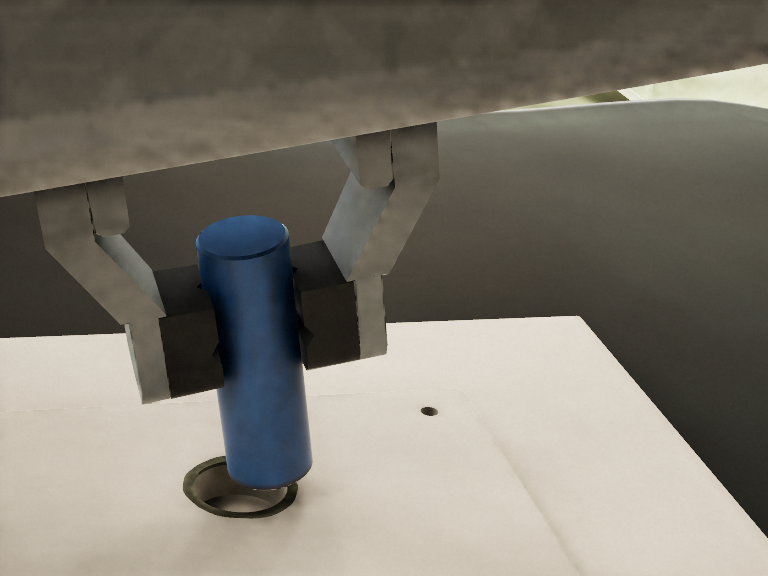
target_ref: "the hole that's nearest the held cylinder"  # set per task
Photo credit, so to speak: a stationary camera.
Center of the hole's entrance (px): (240, 485)
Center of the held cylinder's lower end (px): (270, 465)
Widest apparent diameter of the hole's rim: 95 px
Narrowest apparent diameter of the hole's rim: 52 px
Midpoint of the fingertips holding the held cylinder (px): (259, 369)
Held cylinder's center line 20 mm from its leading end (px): (259, 376)
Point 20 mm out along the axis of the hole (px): (246, 393)
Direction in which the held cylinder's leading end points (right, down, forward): [0.06, 0.86, 0.50]
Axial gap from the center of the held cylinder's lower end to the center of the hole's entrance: 5.2 mm
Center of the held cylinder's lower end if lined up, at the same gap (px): (241, 462)
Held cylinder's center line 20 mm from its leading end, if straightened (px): (277, 371)
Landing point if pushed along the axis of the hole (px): (268, 489)
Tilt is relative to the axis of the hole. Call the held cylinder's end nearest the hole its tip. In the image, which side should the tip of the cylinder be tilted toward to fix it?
Left
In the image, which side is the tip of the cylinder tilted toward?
Right
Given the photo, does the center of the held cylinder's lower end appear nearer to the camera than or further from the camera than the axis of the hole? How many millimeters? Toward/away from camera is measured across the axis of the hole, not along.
0.6 mm nearer
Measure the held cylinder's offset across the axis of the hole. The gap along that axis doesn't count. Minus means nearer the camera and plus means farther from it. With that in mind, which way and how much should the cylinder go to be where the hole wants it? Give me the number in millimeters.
+0.6 mm
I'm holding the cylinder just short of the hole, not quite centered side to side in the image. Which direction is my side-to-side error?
Rightward.
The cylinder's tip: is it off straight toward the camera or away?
Away, by 5°.
